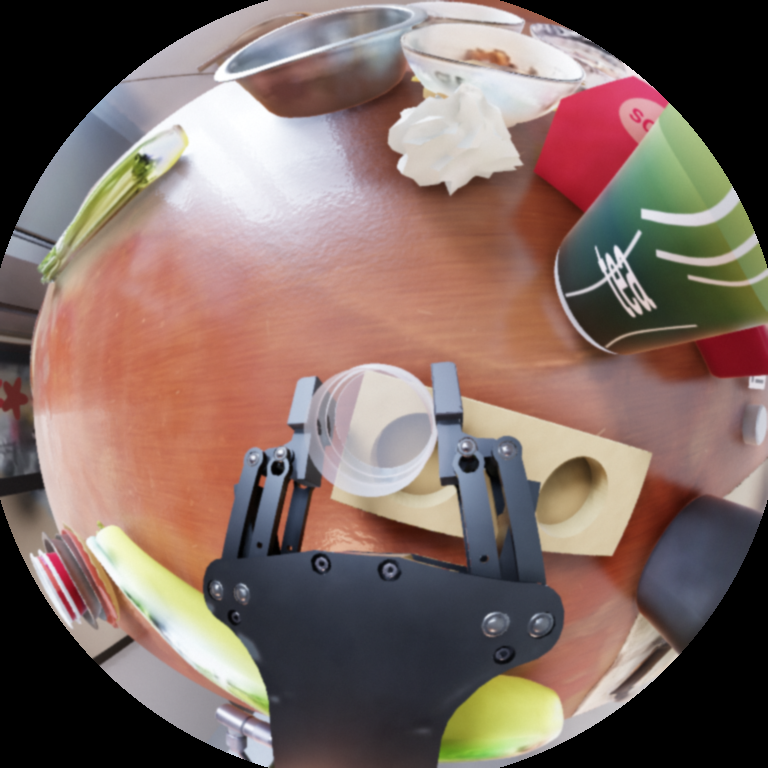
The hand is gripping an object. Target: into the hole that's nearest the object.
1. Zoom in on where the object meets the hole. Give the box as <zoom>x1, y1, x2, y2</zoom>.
<zoom>260, 280, 560, 580</zoom>
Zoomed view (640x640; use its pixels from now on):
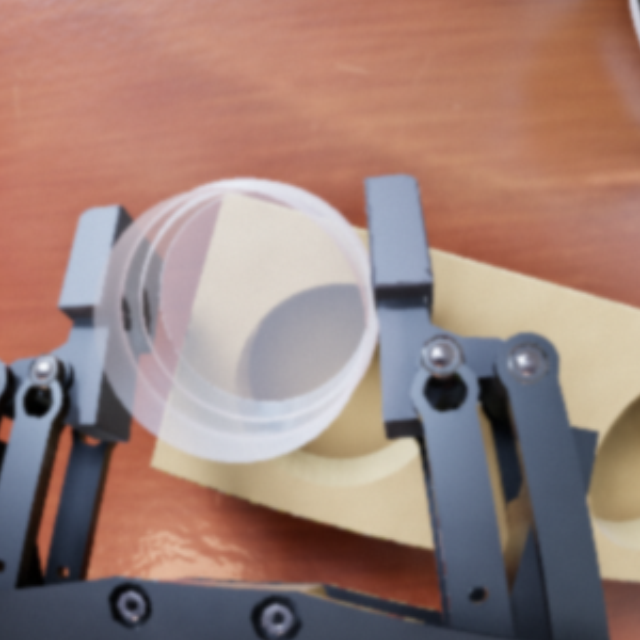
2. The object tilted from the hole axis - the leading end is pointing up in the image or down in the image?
Up
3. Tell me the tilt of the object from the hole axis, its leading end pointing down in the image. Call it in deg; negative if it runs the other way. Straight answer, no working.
-4
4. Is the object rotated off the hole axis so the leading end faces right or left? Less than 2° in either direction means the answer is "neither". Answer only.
Right
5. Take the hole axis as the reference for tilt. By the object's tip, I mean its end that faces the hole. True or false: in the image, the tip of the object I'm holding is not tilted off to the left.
True
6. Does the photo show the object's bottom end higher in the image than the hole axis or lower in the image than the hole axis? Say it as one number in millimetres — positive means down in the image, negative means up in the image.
-17
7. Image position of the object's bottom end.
(262, 298)
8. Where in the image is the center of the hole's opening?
(340, 389)
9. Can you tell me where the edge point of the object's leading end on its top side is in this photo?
(260, 188)
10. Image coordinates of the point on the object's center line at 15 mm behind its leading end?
(240, 316)
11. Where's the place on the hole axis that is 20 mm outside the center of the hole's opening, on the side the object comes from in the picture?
(338, 422)
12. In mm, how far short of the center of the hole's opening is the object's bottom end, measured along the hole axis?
Hard to tell when looking along the axis: probably 9 to 20 mm. A look from the side would settle it.
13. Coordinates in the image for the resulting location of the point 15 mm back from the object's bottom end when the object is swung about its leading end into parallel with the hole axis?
(245, 309)
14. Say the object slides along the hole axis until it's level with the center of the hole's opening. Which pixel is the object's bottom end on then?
(271, 292)
